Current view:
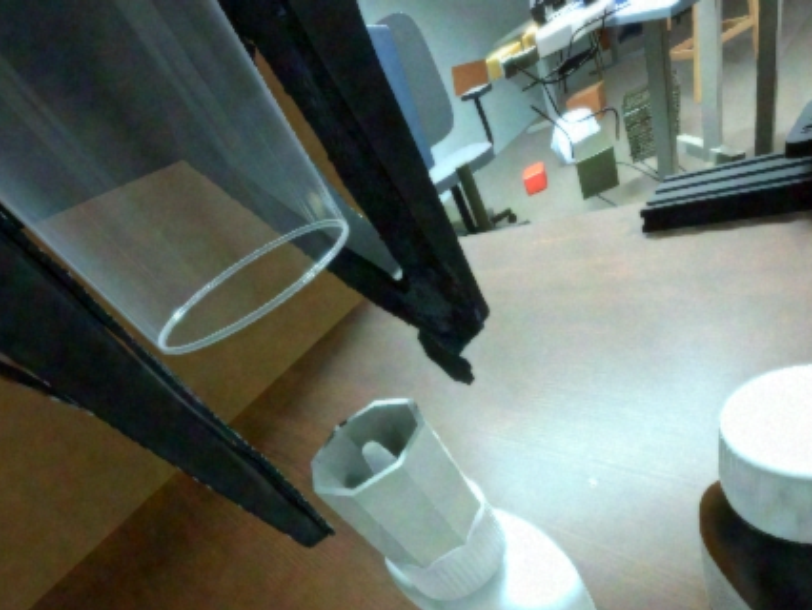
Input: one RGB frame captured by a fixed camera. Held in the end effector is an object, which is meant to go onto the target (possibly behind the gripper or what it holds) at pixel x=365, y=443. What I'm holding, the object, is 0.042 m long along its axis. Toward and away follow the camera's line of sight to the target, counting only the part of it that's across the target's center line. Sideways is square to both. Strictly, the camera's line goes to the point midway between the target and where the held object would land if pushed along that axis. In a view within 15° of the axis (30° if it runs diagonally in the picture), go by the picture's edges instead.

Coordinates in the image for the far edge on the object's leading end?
[240, 267]

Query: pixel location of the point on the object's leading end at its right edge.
[343, 223]

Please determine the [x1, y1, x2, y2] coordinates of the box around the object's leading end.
[160, 222, 349, 355]

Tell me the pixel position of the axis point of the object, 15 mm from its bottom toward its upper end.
[163, 167]

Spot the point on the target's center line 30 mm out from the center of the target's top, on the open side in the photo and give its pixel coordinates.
[247, 305]

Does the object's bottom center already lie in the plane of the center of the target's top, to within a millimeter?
No

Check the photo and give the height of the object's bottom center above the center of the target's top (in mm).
31.7

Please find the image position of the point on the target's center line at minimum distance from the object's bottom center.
[238, 294]

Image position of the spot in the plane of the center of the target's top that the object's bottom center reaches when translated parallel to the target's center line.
[377, 434]

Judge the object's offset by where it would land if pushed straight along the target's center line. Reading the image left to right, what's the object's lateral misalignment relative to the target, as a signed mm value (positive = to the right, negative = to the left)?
+2.9 mm

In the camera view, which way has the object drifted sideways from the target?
To the right

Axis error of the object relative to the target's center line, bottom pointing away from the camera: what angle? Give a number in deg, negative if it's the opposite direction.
3

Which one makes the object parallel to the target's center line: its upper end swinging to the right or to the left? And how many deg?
1° left
